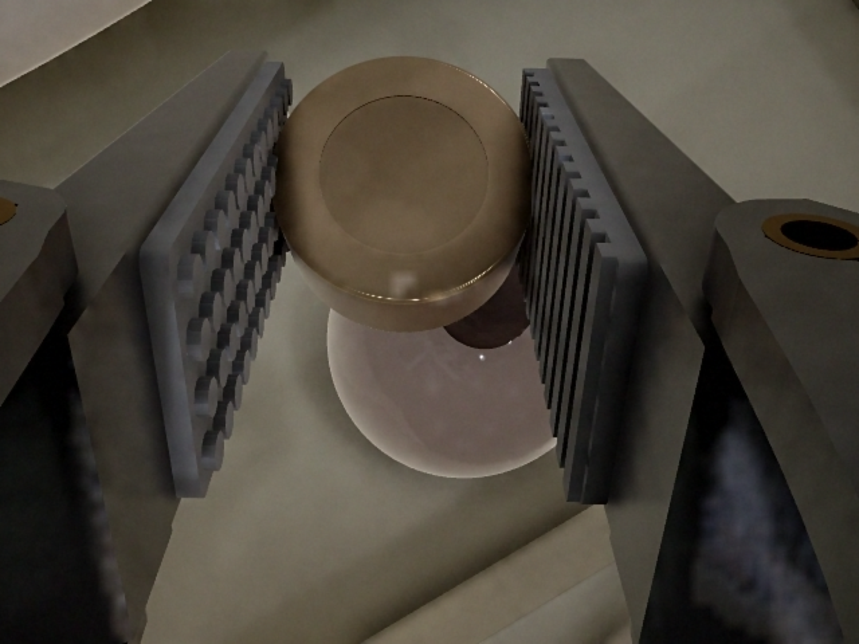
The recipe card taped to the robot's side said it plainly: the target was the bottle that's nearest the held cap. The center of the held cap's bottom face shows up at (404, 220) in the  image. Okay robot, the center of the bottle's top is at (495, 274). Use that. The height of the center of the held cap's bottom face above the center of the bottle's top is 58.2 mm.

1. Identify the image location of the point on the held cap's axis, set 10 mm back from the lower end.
(404, 188)
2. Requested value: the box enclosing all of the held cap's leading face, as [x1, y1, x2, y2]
[287, 114, 520, 333]
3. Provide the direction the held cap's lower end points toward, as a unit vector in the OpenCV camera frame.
[-0.02, 0.24, 0.97]
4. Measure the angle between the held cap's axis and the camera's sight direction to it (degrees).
21
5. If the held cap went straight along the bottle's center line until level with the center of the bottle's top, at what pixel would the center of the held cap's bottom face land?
(406, 305)
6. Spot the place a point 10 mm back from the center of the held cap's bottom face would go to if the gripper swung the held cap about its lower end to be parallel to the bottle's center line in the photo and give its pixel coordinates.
(404, 195)
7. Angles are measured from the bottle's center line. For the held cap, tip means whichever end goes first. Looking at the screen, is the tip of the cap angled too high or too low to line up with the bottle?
Too low
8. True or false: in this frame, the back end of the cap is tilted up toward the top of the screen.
True
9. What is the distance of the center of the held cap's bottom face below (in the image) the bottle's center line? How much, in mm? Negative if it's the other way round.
6.2
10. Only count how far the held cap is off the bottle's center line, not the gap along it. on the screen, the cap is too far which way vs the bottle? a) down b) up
a
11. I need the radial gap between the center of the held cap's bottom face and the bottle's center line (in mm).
18.4
